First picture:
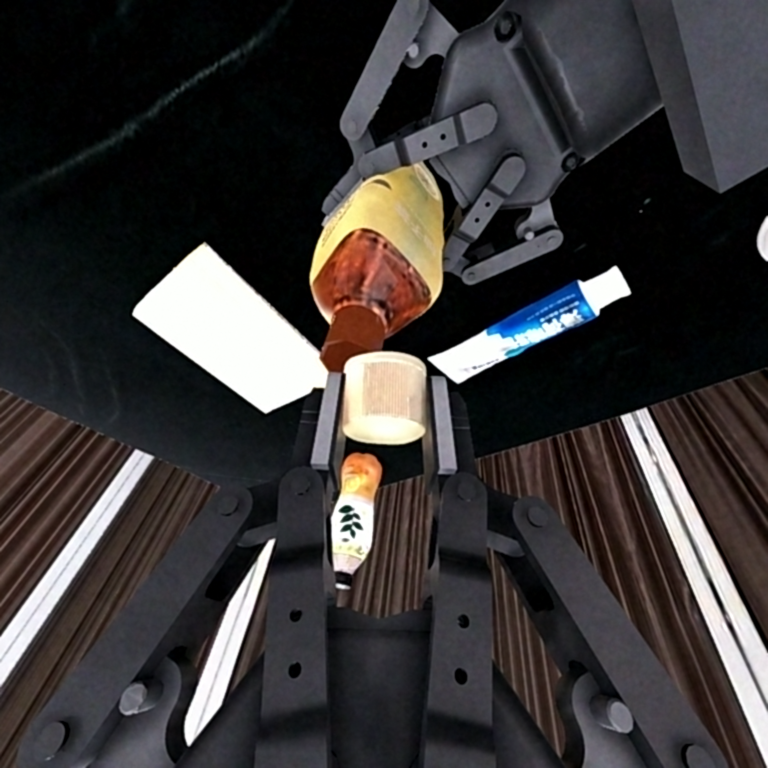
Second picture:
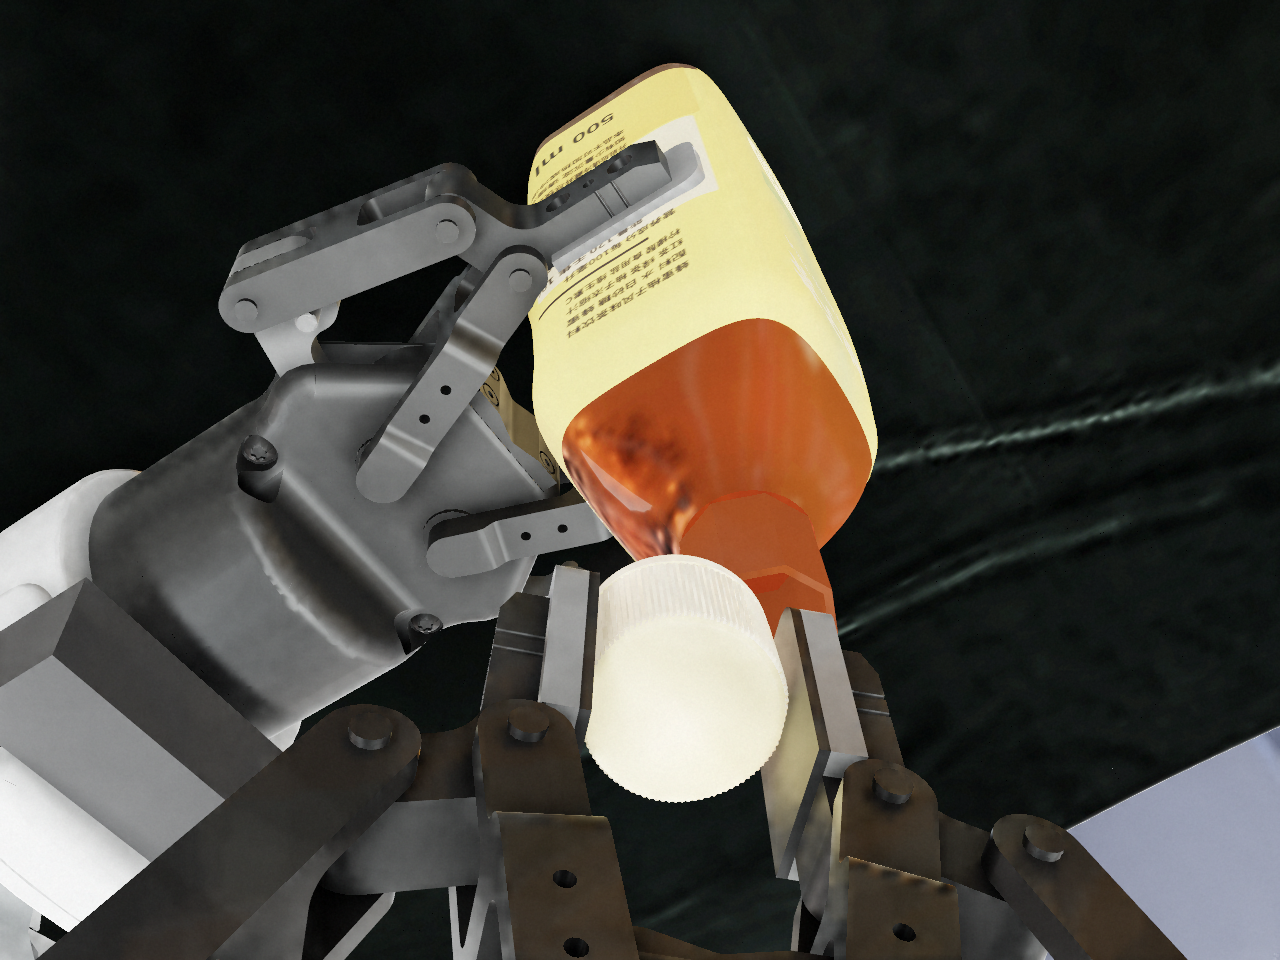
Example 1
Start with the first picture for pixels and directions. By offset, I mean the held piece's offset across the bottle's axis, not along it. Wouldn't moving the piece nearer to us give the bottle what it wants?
No
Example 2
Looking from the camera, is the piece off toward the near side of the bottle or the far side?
Near side
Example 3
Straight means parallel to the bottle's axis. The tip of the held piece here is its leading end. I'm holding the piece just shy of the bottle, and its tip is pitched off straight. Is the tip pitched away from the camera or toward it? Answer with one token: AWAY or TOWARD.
TOWARD
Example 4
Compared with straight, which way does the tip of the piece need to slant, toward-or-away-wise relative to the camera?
Away from the camera
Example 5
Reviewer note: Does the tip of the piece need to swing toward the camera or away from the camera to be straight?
The tip needs to swing 14.6° away from the camera.
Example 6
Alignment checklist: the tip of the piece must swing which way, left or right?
right
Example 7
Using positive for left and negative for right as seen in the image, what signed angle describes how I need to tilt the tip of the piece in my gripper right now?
-8.4°
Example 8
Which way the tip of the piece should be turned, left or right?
It should be turned to the right.
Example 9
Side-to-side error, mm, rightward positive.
14.9 mm
